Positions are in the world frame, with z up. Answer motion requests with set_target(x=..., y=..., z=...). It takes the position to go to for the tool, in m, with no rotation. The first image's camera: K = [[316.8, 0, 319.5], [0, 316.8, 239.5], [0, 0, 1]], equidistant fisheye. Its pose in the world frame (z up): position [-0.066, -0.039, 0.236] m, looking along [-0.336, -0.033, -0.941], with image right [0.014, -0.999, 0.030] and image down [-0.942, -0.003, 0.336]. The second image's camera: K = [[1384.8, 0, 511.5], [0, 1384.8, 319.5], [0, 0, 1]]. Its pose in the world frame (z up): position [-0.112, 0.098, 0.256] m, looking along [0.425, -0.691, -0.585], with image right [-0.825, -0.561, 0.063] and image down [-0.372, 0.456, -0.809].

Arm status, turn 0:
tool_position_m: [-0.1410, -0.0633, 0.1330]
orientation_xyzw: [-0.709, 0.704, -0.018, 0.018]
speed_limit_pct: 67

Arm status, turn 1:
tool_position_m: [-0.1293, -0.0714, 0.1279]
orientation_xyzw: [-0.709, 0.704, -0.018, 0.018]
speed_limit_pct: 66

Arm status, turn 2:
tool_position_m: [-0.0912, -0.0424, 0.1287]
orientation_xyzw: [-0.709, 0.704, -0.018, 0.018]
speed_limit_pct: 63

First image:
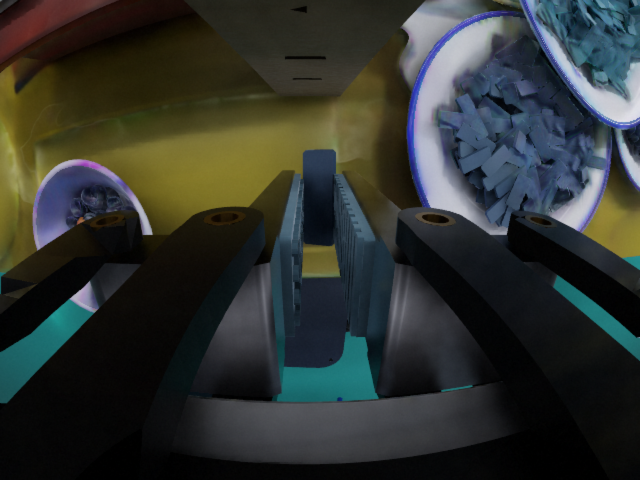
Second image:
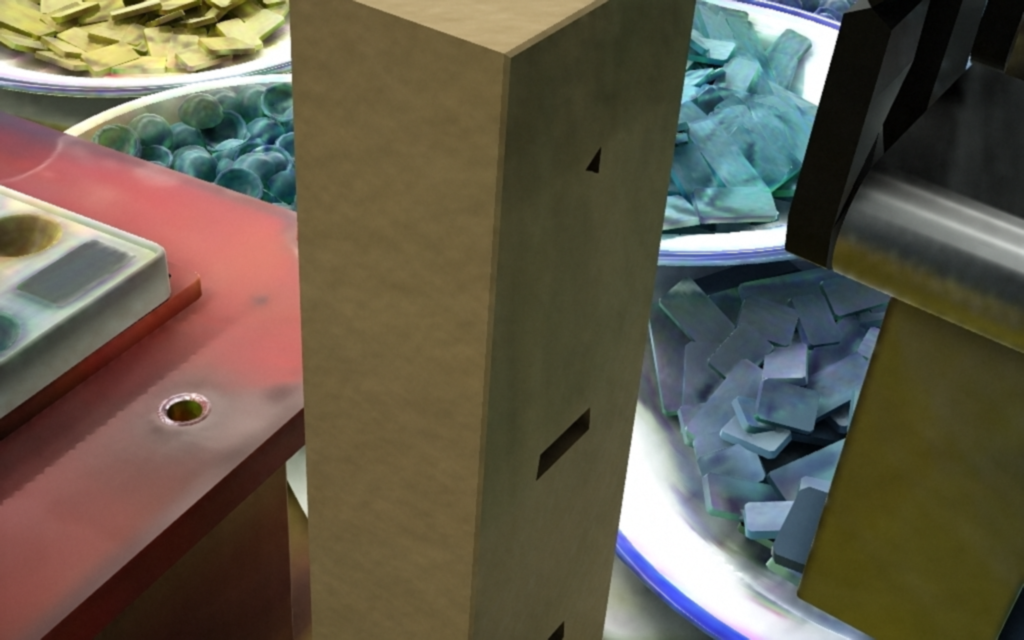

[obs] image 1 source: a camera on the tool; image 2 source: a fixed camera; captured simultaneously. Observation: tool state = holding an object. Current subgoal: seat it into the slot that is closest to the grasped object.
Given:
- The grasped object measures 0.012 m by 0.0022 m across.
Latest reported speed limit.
63%
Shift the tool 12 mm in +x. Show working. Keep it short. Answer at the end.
Now at [-0.0912, -0.0424, 0.1287]
Move by [0.0120, 0.0000, 0.0000]
x: -0.0912 + 0.0120 = -0.0792
y: -0.0424 + 0.0000 = -0.0424
z: 0.1287 + 0.0000 = 0.1287
So: set_target(x=-0.0792, y=-0.0424, z=0.1287)
